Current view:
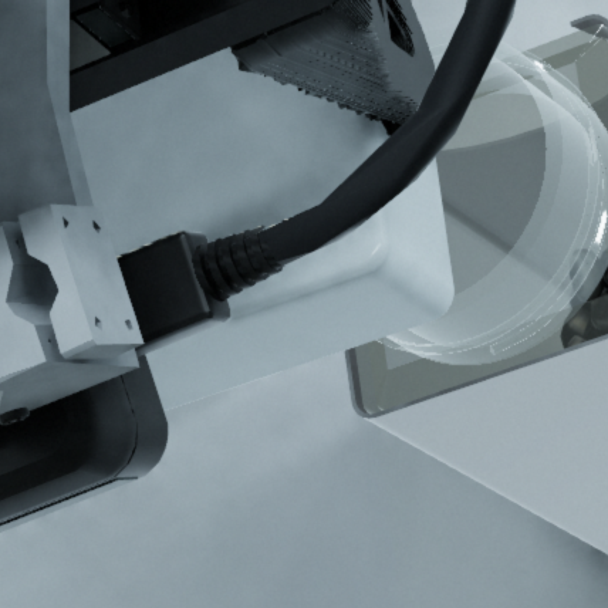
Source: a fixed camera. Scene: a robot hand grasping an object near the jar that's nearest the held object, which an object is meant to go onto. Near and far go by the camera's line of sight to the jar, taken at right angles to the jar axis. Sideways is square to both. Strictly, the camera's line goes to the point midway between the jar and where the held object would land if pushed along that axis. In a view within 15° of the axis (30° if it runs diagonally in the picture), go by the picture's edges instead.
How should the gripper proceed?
Tilt the object's rear end 2 degrees toward the bottom of the picture, pivoting on its leading end. Shift the object 17 mm toward the top of the picture and 17 mm nearer to the camera. Then push it straight on.
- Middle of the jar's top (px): (422, 175)
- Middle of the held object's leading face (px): (278, 206)
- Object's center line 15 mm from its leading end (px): (233, 174)
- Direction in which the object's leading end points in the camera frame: [0.44, 0.31, 0.85]
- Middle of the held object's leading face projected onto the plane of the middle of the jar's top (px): (294, 216)
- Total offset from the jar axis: 25 mm
